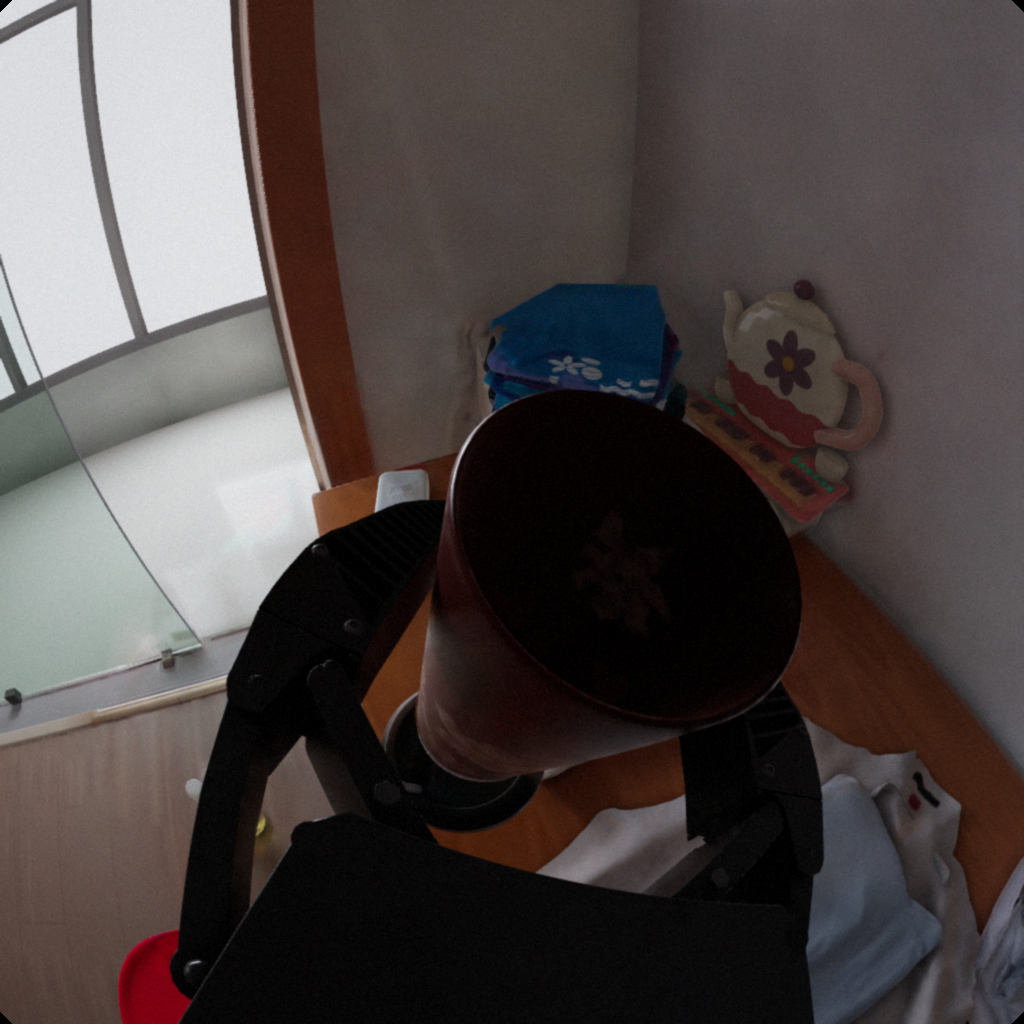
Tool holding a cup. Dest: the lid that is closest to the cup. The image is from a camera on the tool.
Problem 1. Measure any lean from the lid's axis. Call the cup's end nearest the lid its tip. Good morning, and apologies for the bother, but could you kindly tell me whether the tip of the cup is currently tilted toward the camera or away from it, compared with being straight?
Away
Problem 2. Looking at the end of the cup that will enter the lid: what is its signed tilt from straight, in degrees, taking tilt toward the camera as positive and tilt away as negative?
-14°
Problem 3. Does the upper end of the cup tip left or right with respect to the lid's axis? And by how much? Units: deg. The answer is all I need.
right, 13°
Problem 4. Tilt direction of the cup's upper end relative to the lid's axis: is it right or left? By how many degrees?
right, 13°
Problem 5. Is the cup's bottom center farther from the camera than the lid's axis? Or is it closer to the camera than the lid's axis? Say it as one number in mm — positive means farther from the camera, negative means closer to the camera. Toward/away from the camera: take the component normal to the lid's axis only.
3.9
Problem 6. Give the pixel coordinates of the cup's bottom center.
[480, 719]
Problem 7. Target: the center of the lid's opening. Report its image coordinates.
[460, 745]
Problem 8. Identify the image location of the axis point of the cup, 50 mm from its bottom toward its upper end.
[505, 692]
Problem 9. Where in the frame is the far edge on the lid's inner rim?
[449, 688]
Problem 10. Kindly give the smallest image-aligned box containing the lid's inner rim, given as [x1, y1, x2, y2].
[394, 688, 527, 808]
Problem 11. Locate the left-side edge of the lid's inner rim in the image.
[394, 756]
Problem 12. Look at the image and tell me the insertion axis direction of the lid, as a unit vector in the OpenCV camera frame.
[0.01, 0.74, 0.67]
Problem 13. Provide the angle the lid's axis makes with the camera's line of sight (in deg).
21°
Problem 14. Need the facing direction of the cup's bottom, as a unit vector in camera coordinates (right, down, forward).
[-0.26, 0.59, 0.77]
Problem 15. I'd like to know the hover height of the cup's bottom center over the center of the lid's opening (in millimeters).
21.1 mm
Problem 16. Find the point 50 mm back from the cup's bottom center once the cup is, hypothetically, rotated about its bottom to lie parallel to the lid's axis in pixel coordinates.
[472, 671]
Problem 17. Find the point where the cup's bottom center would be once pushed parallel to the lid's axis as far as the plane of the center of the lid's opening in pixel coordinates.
[482, 734]
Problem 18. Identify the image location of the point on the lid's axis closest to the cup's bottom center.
[456, 730]
